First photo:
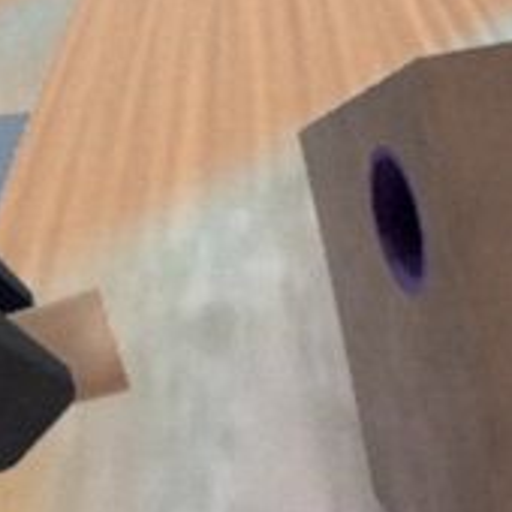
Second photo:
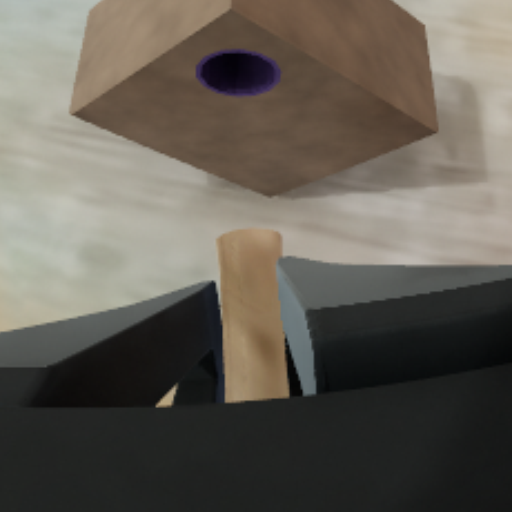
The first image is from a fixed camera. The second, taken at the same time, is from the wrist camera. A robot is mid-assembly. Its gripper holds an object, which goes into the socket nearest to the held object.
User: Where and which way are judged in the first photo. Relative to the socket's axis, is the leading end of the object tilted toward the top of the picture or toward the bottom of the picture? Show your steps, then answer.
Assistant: Leading end at [115, 337]
10 mm back along its center line: [24, 365]
If it were straight, that would be at [23, 356]
The difference has a component of 8.4 px toward the bottom of the picture
At about 9.47 px/mm, that's 8.4 / 9.47 = 0.9 mm
Its rear end leans asin(0.9 / 10) = 5° that way, so its leading end points toward the top of the picture
Final answer: up
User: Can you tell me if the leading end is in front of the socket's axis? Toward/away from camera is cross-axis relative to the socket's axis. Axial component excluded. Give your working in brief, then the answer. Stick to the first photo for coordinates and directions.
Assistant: The first photo: leading end at [115, 337], socket at [395, 221]
The second photo: leading end at [248, 239], socket at [238, 74]
Let g be the gap along the axis, d the offset away from the first photo's camera, and s the offset downward in the first photo
s ≈ 5.2 mm
In the first photo it looks 30.7 mm out along the axis: 0.95 g + 0.31 d - 0.01 s = 30.7
In the second photo it looks 3.4 mm across the axis (right is positive): -0.57 d + 0.82 s = 3.4
Solving: g = 31.9 mm, d = 1.5 mm
Final answer: no
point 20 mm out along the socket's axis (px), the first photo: [214, 264]
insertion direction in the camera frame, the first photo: [0.97, -0.21, 0.08]
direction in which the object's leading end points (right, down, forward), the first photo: [0.94, -0.29, 0.17]
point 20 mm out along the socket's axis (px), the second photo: [233, 168]
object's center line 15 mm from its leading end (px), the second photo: [254, 322]
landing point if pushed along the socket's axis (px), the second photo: [255, 86]
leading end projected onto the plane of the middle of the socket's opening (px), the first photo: [403, 268]
